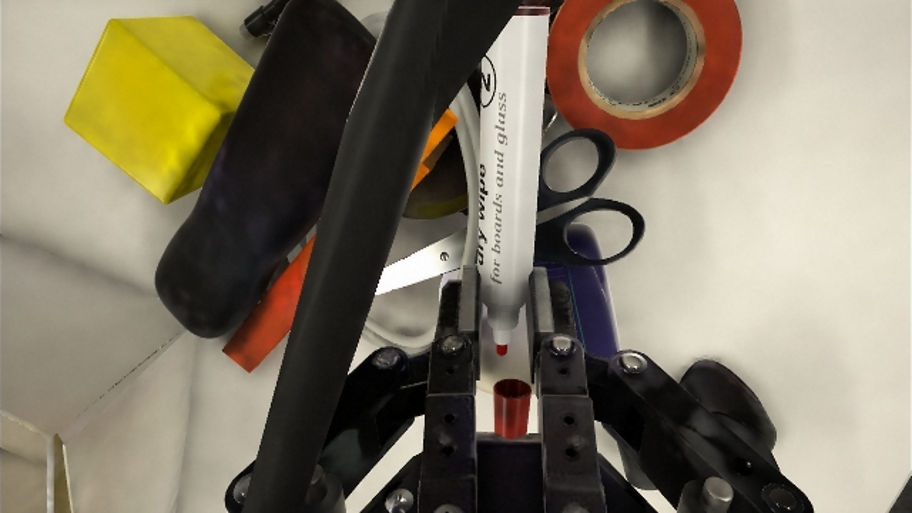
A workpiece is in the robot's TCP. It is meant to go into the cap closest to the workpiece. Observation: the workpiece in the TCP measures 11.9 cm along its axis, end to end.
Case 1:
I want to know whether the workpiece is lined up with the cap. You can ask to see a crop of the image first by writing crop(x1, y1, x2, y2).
crop(400, 250, 580, 430)
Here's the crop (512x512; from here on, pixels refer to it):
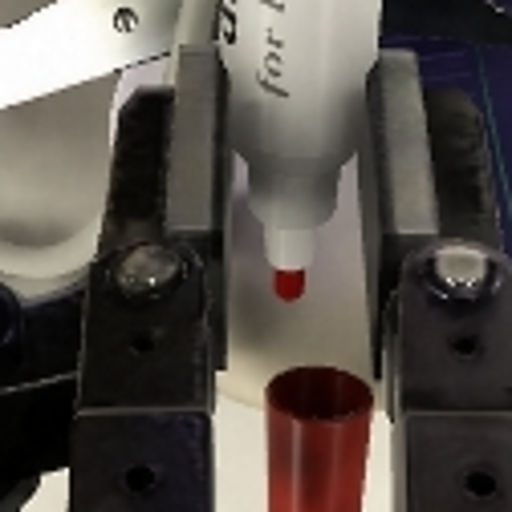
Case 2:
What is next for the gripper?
Tilt the workpiece's rear end 7° to the far side, pivoting on its leading end. Shift the workpiece 4.7 mm right and 3.9 mm to the far side. Then push it straight in.
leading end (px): (288, 297)
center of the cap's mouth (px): (319, 392)
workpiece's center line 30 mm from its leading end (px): (296, 97)
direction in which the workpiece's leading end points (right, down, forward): [0.00, 0.90, 0.43]
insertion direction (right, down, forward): [-0.01, 0.95, 0.32]
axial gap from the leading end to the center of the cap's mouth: 16.5 mm
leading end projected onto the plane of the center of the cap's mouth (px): (284, 405)
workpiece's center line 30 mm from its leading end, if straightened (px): (296, 85)
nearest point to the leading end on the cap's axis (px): (324, 285)
